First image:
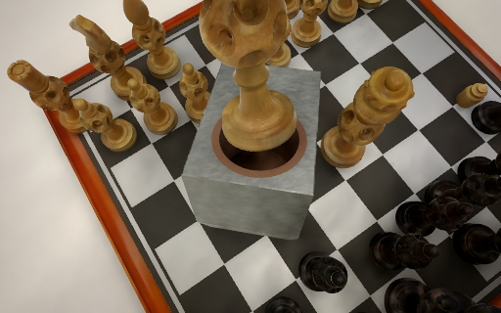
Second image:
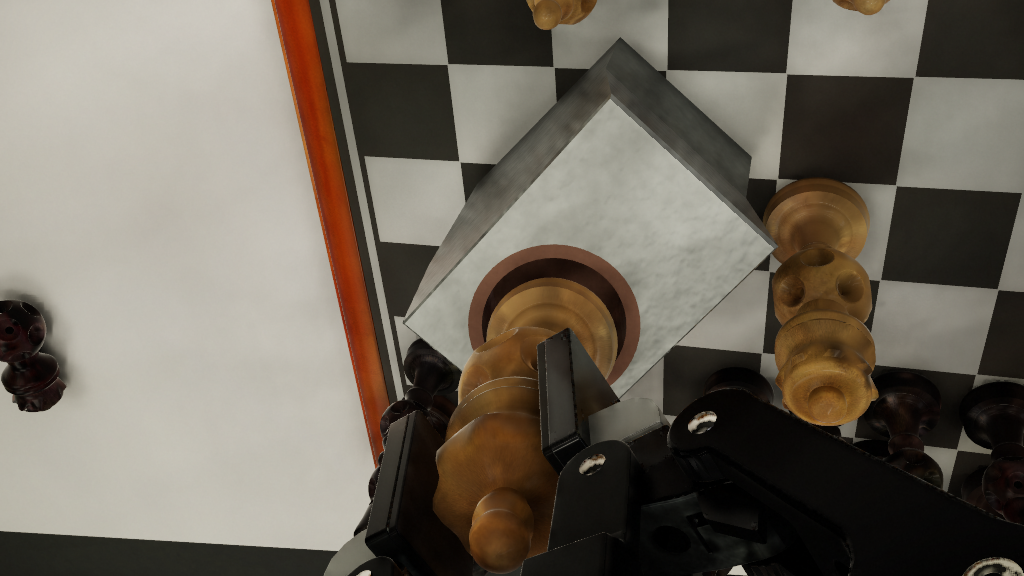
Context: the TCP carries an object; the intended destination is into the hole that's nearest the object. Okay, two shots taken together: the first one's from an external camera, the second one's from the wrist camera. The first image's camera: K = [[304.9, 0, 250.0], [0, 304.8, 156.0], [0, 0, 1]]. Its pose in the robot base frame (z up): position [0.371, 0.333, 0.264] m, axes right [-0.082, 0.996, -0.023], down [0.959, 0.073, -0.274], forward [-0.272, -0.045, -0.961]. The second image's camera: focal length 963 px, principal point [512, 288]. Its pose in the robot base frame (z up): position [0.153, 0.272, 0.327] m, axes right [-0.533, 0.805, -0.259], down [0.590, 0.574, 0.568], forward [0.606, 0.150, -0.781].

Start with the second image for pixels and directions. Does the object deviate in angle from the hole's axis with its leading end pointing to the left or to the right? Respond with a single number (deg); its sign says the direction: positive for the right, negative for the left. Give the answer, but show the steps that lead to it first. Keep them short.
Leading end at [552, 340]
50 mm back along its center line: [528, 395]
If it were straight, that would be at [547, 425]
The difference has a component of 20.4 px to the left
At about 4.45 px/mm, that's 20.4 / 4.45 = 4.6 mm
Its tail end leans asin(4.6 / 50) = 5° that way, so its leading end points to the right
Answer: 5
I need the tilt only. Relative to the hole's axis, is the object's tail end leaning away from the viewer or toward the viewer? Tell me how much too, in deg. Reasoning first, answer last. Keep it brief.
Leading end at [552, 340]
50 mm back along its center line: [528, 395]
If it were straight, that would be at [547, 425]
The difference has a component of 27.3 px toward the viewer
At about 4.0 px/mm, that's 27.3 / 4.0 = 6.8 mm
Its tail end leans asin(6.8 / 50) = 8° that way, so its leading end points away from the viewer
Answer: Toward, 8°
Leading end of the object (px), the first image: [259, 125]
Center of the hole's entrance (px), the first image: [259, 137]
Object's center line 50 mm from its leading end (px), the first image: [243, 26]
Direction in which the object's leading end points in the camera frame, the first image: [0.14, 0.64, 0.76]
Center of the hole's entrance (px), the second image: [553, 326]
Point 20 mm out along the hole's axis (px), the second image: [552, 355]
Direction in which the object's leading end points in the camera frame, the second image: [0.15, -0.20, 0.97]
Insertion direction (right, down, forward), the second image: [0.06, -0.33, 0.94]
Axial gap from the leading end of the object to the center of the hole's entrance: 9.5 mm
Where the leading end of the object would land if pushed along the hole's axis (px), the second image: [553, 327]
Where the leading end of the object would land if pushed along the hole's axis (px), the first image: [259, 137]
